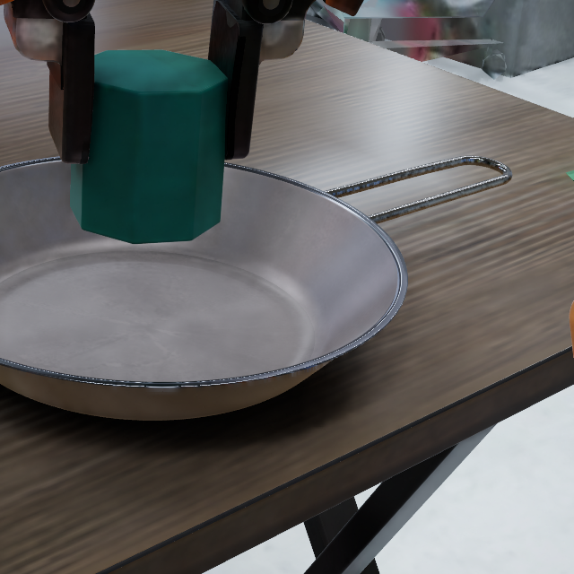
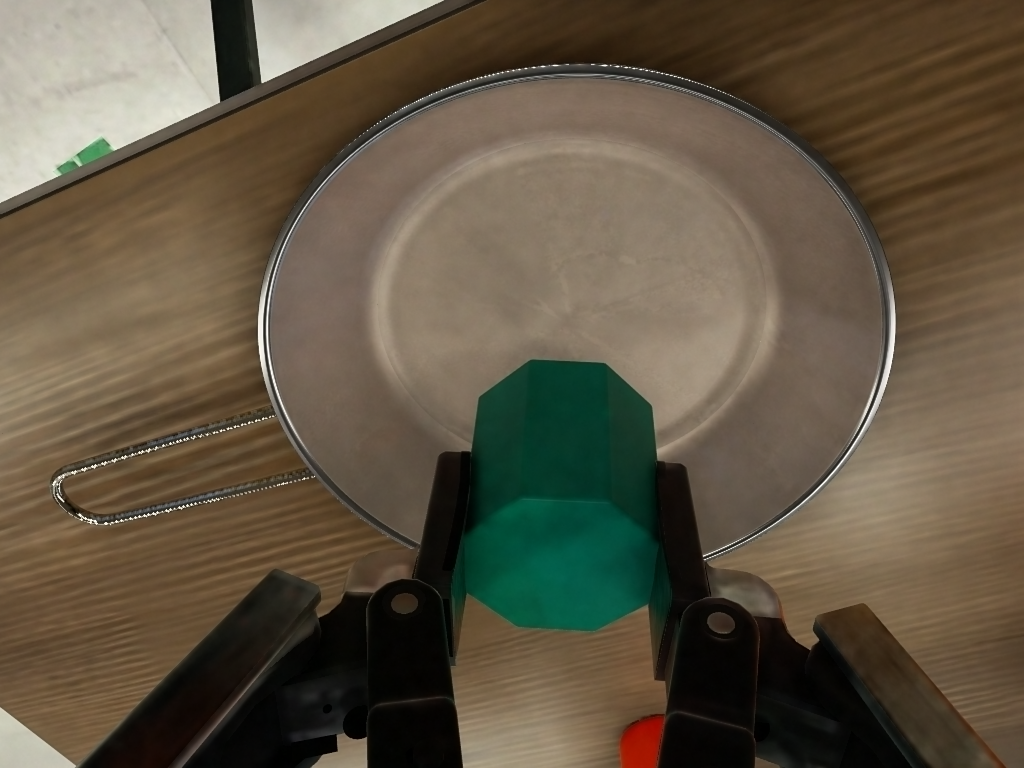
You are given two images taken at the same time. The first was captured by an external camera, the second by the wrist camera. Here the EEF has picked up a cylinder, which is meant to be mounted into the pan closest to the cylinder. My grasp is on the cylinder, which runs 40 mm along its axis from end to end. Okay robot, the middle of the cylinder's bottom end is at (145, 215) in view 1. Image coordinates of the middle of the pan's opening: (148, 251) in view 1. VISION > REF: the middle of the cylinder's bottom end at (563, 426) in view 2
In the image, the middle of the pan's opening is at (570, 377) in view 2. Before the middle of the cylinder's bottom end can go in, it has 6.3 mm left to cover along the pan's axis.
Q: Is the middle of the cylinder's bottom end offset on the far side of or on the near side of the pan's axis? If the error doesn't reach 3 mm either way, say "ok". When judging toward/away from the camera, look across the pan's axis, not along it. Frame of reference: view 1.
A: Far side

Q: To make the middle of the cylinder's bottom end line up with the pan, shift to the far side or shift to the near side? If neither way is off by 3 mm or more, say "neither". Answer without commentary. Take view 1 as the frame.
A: Near side

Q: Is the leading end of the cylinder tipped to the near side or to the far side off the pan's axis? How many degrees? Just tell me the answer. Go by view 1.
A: Near side, 1.7°

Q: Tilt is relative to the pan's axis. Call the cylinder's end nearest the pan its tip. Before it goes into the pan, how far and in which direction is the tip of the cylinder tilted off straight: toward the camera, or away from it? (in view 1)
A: 1.7° toward the camera
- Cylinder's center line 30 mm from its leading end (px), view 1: (149, 107)
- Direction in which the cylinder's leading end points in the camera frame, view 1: [-0.08, 0.90, 0.42]
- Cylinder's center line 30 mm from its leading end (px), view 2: (561, 529)
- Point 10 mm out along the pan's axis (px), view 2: (570, 406)
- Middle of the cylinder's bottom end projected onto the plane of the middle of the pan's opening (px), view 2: (563, 408)
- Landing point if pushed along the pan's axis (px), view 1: (144, 237)

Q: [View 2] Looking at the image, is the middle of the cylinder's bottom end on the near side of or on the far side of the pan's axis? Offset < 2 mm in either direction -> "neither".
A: Far side

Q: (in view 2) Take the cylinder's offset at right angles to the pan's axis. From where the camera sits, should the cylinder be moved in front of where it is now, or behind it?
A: in front

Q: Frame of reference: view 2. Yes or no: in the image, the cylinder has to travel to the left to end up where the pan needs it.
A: No
